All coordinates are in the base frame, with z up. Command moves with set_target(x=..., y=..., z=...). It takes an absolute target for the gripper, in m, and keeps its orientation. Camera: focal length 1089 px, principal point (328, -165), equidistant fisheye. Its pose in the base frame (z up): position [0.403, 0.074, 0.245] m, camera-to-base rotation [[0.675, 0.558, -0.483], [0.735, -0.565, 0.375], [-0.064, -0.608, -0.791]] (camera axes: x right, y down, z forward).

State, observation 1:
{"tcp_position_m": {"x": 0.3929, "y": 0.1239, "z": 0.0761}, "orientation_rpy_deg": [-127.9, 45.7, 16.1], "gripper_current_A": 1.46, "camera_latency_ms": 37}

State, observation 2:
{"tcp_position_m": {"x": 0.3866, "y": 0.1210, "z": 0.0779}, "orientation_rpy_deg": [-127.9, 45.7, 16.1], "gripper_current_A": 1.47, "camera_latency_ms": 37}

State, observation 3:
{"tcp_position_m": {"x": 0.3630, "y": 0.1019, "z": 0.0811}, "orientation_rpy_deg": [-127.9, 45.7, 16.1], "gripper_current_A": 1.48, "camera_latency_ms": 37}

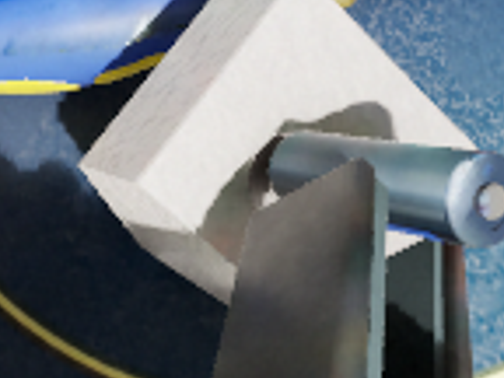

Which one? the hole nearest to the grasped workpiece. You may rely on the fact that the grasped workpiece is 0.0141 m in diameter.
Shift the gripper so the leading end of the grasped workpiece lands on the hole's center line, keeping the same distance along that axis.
set_target(x=0.3642, y=0.1002, z=0.0804)
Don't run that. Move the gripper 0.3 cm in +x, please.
set_target(x=0.3660, y=0.1019, z=0.0811)
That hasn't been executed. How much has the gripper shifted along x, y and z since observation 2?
{"x": -0.0236, "y": -0.0191, "z": 0.0032}
